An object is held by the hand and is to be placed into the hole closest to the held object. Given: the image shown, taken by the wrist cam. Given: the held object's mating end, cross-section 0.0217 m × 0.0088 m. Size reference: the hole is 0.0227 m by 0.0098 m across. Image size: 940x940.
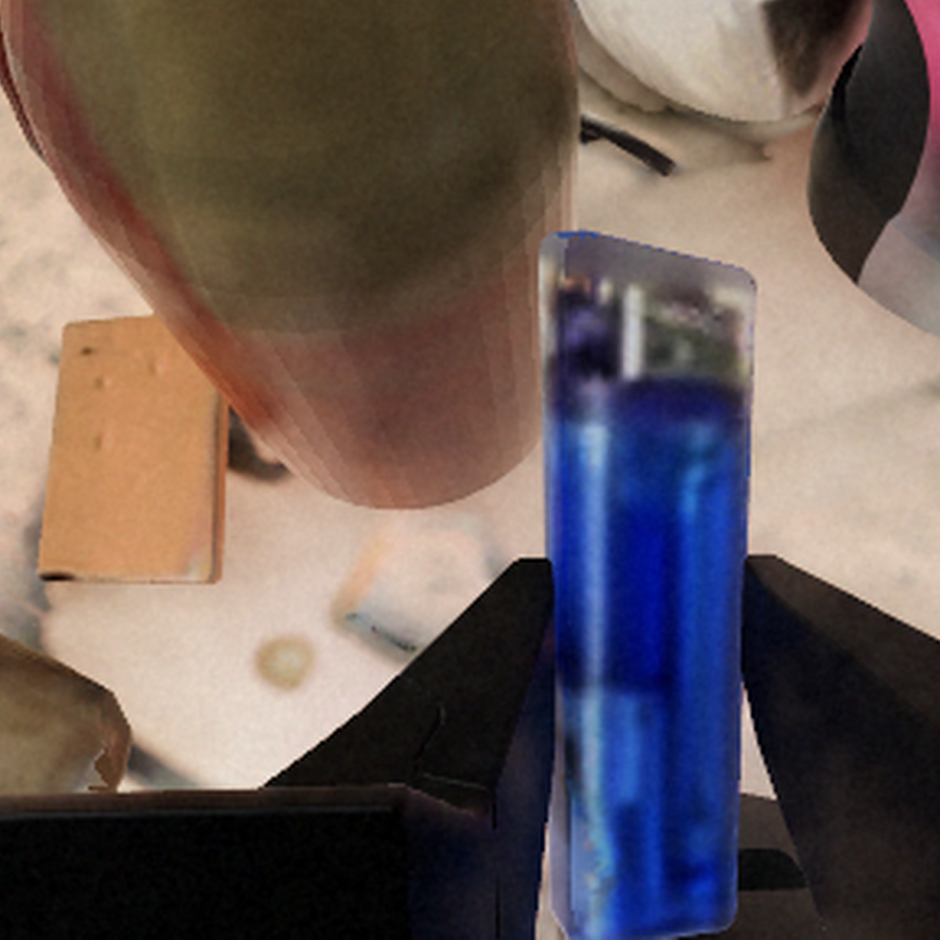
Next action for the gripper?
Swing the object's back end 2 degrees further from the camera, pivoting on its leading end. Twist it 11 degrees clockwise, as seen from its back end. Move the object 10 mm to the right and 16 mm further from the camera. Then guide it straight in.
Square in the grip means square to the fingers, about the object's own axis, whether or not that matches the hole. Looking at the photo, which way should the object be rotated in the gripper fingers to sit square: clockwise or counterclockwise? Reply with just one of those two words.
clockwise
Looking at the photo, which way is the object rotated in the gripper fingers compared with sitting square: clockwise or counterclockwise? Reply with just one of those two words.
counterclockwise
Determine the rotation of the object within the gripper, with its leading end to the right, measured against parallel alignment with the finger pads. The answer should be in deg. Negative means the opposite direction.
0
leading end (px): (641, 924)
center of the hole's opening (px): (720, 869)
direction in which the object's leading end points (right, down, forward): [0.01, 0.99, 0.15]
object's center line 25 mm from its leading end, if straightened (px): (641, 726)
